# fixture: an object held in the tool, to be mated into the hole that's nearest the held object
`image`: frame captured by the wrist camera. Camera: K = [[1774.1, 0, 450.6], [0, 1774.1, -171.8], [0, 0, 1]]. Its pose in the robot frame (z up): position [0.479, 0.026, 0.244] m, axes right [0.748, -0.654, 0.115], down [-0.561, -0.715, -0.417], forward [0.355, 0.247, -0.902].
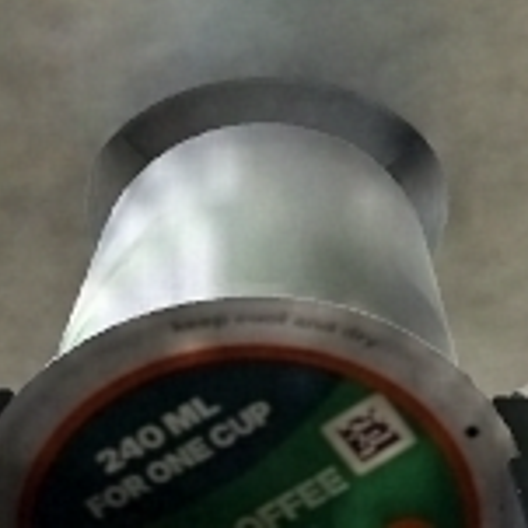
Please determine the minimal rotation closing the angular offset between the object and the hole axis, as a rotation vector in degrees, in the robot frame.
[12, -10, 1]

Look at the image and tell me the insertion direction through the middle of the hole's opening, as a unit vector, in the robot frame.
[0.57, 0.66, -0.49]

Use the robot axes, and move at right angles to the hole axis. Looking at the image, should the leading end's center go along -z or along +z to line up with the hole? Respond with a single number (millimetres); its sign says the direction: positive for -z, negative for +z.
-0.7

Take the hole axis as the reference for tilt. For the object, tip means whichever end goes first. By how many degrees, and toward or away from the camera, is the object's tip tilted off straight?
16 degrees, away from the camera.

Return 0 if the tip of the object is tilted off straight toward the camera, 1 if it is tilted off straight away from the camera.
1

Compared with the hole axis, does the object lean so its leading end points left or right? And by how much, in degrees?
1 deg right
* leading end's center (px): (264,256)
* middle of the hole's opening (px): (268,209)
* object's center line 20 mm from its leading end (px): (259,368)
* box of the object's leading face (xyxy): [106, 117, 422, 387]
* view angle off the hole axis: 48 deg
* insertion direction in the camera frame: [-0.06, -0.58, 0.81]
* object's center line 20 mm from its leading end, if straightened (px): (260,408)
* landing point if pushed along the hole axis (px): (266,213)
